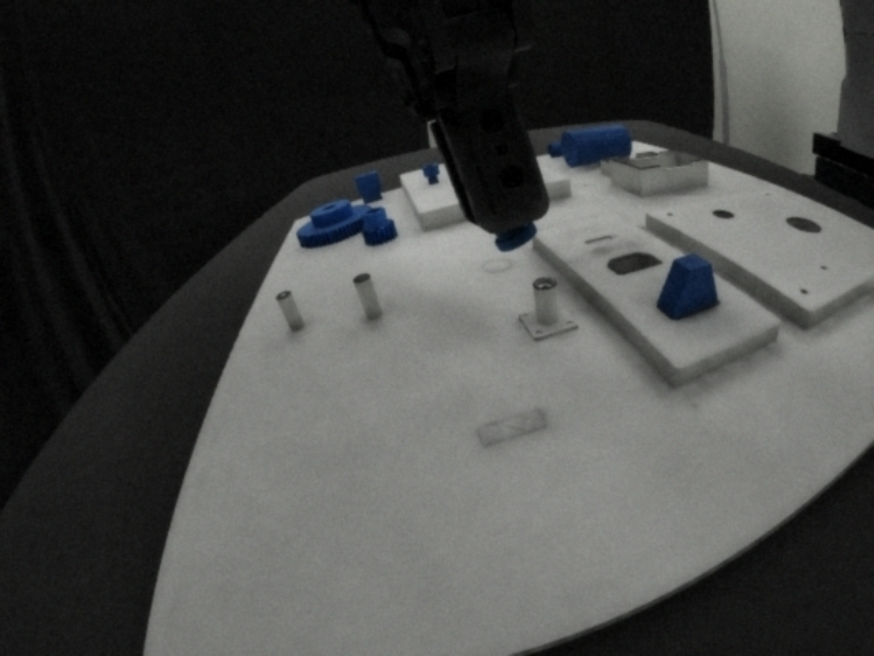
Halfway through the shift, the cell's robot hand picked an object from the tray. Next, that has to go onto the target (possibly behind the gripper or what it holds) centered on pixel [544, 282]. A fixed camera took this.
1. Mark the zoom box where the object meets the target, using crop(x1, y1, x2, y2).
crop(470, 190, 610, 330)
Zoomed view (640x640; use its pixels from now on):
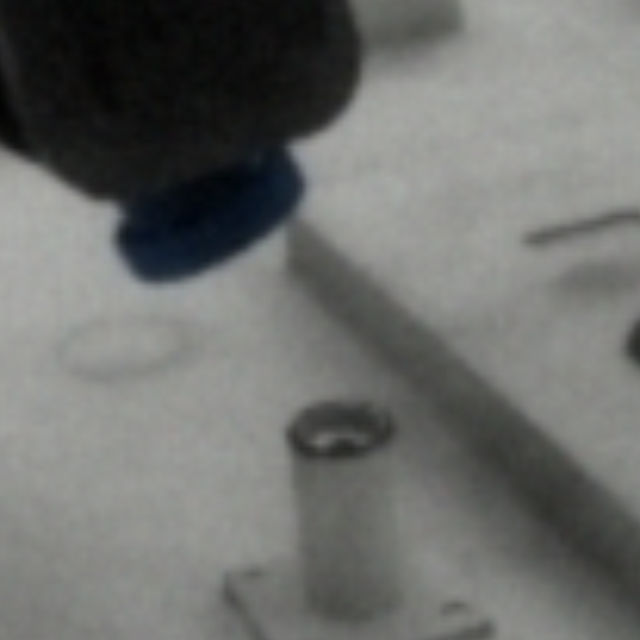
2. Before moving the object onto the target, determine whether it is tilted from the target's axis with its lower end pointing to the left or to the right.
Right
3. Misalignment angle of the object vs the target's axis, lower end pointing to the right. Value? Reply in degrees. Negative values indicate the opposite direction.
21
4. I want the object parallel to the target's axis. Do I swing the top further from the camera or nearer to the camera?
Nearer
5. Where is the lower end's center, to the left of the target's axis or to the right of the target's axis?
Left
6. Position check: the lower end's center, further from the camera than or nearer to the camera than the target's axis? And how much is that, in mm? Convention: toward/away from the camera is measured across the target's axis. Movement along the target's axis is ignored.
Nearer, 2.4 mm
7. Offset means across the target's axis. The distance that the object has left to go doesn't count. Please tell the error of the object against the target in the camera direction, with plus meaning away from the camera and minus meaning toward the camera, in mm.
-2.4 mm
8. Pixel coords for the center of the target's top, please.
(340,425)
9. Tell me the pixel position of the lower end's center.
(221,231)
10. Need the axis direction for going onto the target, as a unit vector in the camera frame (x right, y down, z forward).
[0.22, 0.81, 0.54]
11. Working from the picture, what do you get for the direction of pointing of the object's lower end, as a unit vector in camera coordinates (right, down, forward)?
[0.54, 0.76, 0.37]
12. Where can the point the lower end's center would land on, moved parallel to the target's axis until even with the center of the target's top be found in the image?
(249,449)
